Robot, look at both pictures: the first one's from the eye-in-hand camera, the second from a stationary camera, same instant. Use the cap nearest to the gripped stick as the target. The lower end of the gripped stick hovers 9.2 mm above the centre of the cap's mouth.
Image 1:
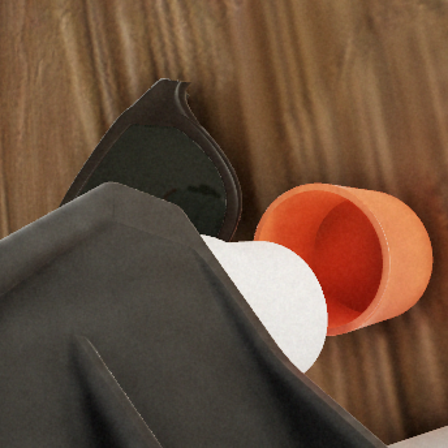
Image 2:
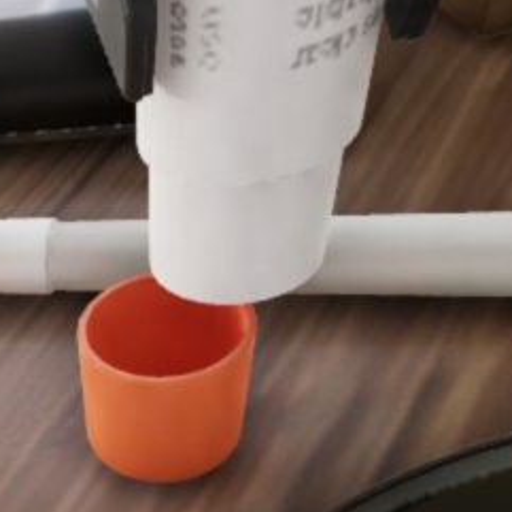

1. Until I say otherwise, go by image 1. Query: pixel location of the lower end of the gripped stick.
(262, 311)

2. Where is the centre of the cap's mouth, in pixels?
(316, 258)

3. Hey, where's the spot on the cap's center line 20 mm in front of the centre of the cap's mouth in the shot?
(258, 262)

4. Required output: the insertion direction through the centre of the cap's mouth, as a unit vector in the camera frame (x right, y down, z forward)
[0.61, 0.11, 0.78]

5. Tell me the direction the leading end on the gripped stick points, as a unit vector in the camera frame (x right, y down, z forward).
[0.60, 0.10, 0.80]

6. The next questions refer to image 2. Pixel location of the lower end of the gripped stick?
(233, 253)

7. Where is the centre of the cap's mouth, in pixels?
(163, 323)

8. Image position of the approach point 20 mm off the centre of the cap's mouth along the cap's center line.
(165, 213)

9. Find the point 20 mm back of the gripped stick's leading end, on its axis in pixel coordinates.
(244, 122)

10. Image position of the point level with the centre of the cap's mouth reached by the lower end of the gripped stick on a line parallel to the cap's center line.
(229, 302)

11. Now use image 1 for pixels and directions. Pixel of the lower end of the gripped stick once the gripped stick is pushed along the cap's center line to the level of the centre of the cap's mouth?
(288, 306)

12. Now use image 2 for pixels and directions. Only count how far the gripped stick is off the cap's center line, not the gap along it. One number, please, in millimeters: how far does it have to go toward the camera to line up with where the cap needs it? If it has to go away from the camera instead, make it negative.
+4 mm

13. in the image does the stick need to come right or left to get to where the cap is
left

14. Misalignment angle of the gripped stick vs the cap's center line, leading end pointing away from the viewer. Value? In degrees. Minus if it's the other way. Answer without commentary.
-1
